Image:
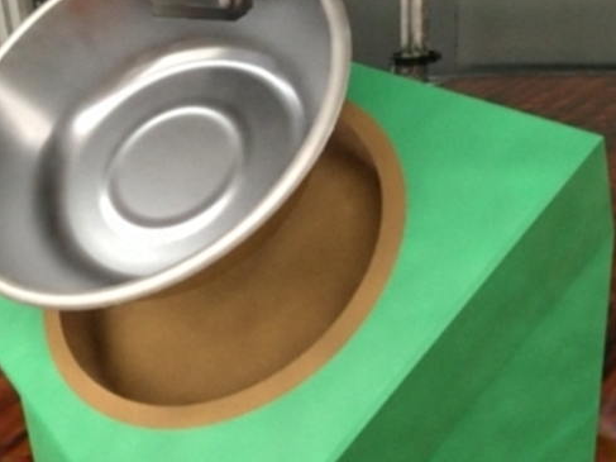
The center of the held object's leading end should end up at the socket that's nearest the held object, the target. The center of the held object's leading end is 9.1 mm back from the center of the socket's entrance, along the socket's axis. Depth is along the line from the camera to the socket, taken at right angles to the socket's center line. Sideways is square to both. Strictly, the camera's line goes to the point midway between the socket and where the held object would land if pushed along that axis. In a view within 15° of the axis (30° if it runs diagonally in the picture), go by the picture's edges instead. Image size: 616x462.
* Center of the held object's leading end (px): (173, 167)
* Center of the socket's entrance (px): (202, 234)
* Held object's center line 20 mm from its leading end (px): (124, 102)
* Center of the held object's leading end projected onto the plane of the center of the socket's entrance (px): (196, 194)

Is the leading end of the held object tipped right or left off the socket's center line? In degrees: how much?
Left, 1°

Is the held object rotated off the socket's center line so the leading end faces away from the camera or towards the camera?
Away

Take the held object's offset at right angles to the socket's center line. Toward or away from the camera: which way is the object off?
Away from the camera

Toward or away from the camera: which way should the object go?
Toward the camera
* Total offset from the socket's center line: 11 mm
